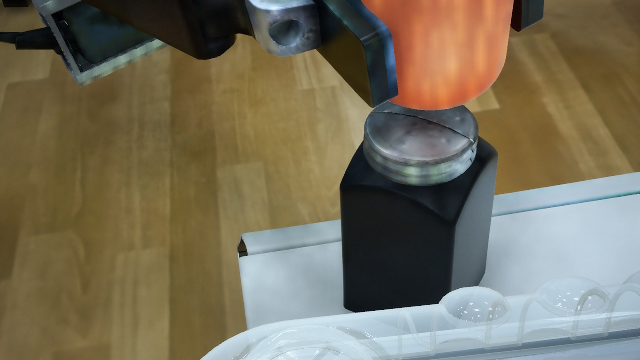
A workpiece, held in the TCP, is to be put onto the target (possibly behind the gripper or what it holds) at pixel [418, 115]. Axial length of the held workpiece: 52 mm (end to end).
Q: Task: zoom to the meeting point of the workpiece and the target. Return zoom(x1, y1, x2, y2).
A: zoom(310, 0, 570, 260)
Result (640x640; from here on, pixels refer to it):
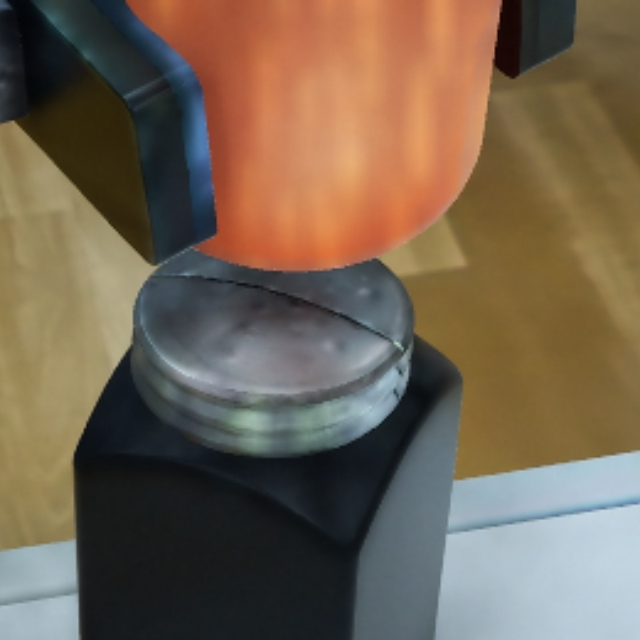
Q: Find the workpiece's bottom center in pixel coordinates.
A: (282, 104)
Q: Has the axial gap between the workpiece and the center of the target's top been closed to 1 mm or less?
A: No
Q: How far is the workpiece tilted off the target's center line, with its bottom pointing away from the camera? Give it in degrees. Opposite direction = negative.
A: +23
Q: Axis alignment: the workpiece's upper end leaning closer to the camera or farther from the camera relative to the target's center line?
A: Closer
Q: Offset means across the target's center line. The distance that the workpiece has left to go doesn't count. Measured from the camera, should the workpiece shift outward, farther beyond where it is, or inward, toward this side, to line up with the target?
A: Outward
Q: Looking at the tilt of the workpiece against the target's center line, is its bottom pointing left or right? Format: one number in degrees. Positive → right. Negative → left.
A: -6
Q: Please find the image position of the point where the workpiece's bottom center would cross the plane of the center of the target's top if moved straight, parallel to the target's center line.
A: (281, 289)
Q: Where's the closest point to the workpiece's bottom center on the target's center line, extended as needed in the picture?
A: (267, 99)
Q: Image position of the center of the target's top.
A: (267, 283)
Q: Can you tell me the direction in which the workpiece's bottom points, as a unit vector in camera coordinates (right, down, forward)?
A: [-0.01, 0.45, 0.89]
